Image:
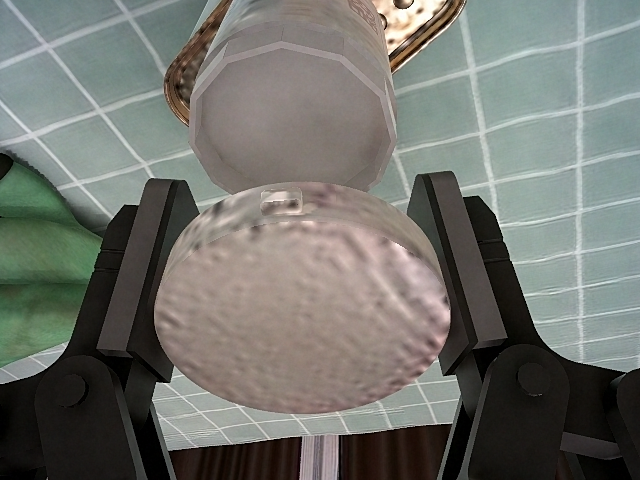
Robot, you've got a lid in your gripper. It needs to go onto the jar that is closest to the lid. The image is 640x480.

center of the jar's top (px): (291, 142)
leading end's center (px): (303, 293)
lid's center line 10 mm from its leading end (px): (303, 332)
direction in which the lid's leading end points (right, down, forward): [-0.02, -0.64, 0.76]
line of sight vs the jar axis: 37°
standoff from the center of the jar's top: 36 mm
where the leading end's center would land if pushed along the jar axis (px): (313, 178)

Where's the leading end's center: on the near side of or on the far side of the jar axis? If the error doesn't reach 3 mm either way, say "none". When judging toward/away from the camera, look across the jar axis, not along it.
far side

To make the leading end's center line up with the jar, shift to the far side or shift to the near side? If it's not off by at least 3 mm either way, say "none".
near side

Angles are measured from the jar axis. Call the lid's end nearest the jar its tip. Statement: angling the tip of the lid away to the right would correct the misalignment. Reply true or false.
true

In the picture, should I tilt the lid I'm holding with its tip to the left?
No

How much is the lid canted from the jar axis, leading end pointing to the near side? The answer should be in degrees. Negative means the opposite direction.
-7
